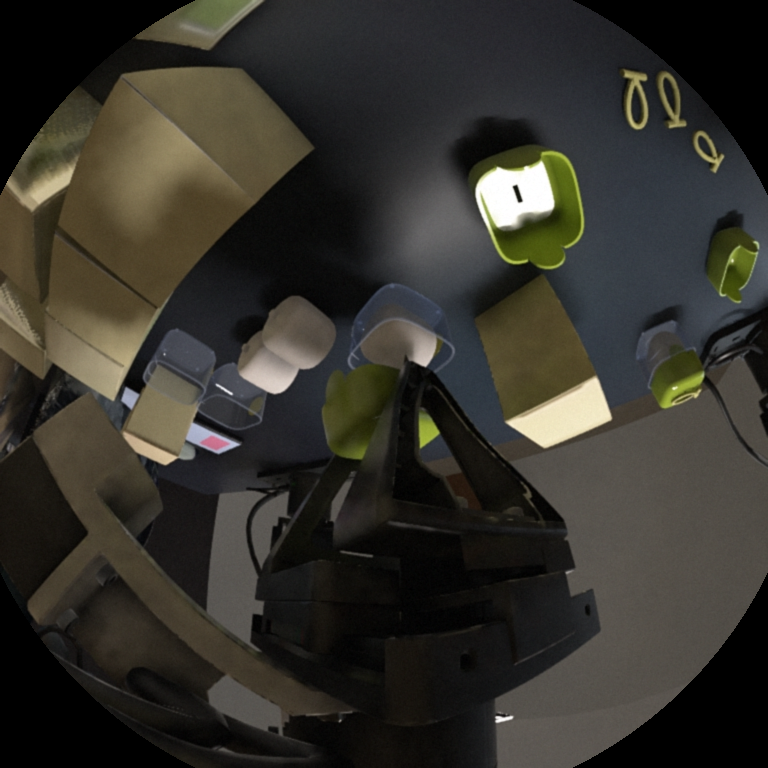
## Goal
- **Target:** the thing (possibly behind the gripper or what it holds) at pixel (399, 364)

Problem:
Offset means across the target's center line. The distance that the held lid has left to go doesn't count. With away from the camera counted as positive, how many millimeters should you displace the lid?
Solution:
3 mm
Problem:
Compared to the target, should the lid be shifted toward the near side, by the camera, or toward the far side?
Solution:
Toward the far side, 3 mm.
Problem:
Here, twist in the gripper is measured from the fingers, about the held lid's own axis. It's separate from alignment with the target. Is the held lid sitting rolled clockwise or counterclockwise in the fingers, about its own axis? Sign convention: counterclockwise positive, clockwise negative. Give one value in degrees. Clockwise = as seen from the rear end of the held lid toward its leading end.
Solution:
-1
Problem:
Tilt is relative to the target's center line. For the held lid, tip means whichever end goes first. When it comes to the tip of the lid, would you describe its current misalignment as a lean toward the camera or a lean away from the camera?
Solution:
Away
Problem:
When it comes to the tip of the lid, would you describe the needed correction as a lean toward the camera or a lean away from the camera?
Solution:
Toward
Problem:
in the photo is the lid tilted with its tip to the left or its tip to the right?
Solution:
left
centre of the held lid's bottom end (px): (375, 384)
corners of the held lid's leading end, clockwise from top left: (336, 366), (417, 389), (407, 399), (327, 379)
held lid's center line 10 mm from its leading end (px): (379, 402)
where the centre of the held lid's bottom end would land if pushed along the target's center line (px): (376, 360)
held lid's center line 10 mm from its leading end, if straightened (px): (375, 403)
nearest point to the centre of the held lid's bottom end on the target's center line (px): (400, 388)
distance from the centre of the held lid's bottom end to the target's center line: 12 mm
